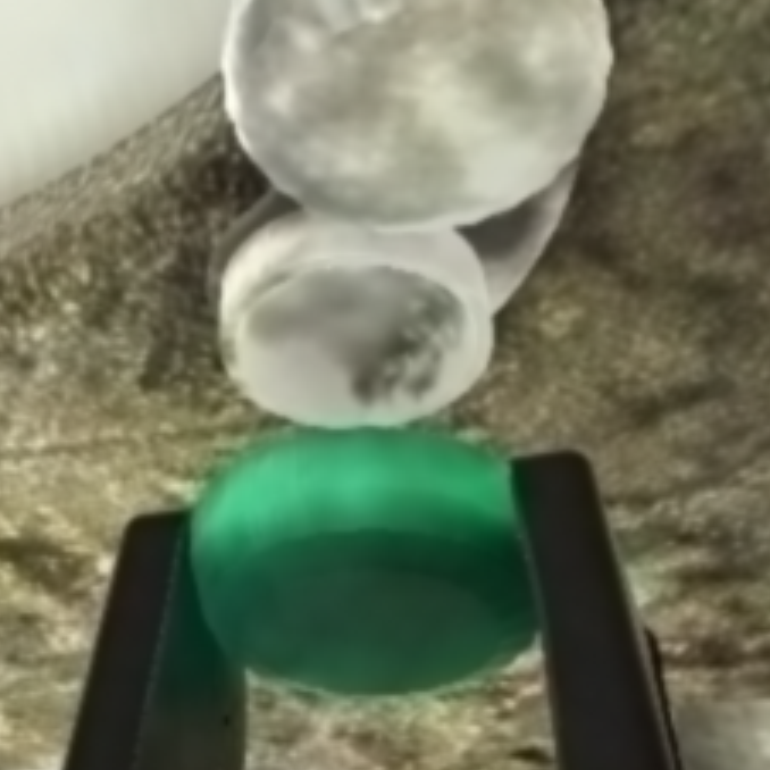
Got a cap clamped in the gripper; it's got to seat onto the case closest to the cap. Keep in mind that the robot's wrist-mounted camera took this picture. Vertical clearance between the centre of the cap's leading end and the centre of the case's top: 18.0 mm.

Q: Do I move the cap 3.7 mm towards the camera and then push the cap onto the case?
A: Yes. It's already straight, so go ahead.
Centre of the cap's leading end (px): [366, 529]
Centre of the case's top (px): [355, 349]
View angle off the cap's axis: 58°
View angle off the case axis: 51°
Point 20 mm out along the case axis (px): [368, 527]
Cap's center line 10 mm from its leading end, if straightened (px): [373, 633]
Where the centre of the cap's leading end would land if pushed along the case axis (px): [355, 372]
